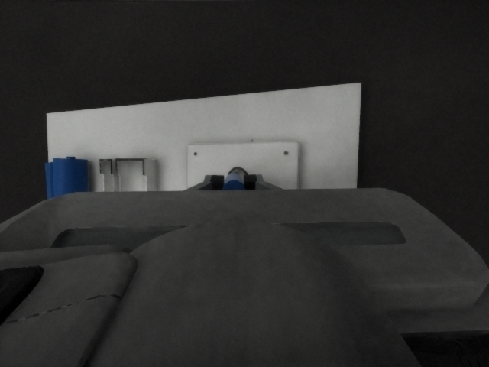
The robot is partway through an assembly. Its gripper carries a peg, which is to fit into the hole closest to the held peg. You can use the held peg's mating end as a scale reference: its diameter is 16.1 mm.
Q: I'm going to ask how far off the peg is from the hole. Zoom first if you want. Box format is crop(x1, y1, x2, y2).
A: crop(180, 120, 280, 220)
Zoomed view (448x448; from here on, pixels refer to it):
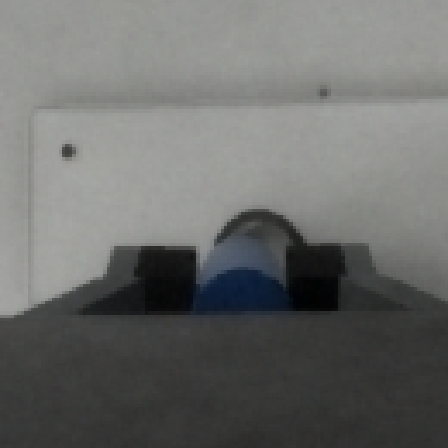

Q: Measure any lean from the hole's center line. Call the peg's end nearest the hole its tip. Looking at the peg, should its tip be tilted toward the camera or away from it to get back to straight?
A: toward

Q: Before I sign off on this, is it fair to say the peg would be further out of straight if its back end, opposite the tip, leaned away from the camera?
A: No

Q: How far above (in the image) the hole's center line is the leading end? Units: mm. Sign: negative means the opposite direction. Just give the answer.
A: -2.4

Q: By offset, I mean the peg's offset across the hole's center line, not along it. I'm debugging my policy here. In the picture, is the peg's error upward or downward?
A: Downward

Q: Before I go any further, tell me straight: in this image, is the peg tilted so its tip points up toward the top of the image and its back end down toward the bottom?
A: Yes
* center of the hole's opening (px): (258, 261)
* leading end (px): (241, 275)
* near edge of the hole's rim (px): (297, 257)
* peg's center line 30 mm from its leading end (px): (241, 301)
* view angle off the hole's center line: 21°
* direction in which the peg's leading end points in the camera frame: [-0.05, -0.15, 0.99]
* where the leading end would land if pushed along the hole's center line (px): (258, 273)
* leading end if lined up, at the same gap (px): (242, 263)
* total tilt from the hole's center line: 22°
